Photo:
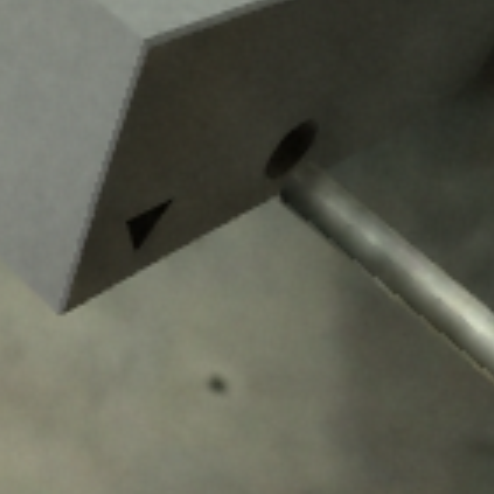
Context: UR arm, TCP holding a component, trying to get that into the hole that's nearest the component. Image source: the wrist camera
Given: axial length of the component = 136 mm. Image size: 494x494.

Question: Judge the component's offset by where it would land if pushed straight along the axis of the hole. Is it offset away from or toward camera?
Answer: Away

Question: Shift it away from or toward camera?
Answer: Toward

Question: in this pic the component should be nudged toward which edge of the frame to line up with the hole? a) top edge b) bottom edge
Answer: a

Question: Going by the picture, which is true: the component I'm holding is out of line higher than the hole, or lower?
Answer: lower

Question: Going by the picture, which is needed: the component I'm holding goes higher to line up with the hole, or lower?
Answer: higher
